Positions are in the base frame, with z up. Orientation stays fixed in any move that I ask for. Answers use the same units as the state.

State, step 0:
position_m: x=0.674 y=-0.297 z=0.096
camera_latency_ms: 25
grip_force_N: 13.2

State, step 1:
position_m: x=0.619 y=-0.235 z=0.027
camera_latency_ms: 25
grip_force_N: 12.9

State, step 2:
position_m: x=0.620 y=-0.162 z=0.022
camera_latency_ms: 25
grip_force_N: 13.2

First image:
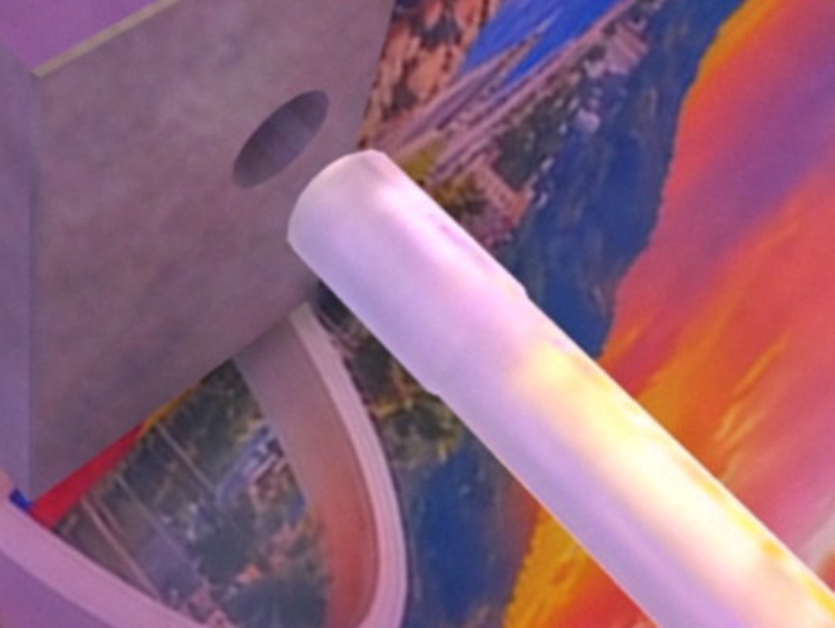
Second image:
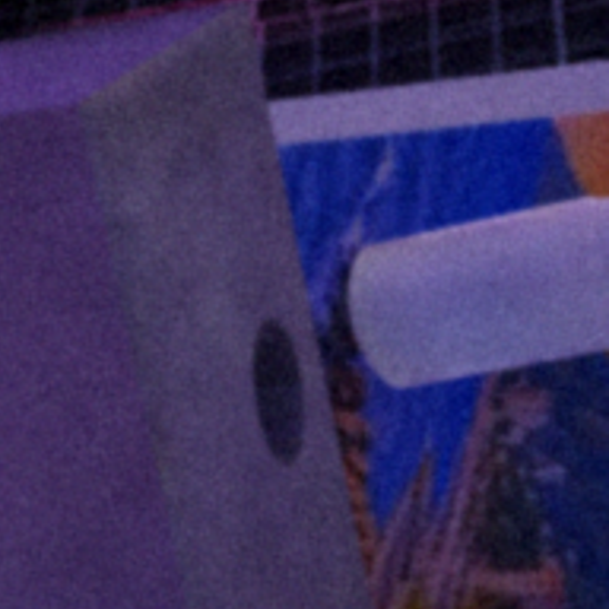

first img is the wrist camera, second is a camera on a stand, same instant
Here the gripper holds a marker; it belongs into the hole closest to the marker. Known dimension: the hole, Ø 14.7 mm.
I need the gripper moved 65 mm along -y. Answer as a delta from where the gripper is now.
x=0.000 y=-0.065 z=0.000
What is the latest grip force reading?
13.2 N
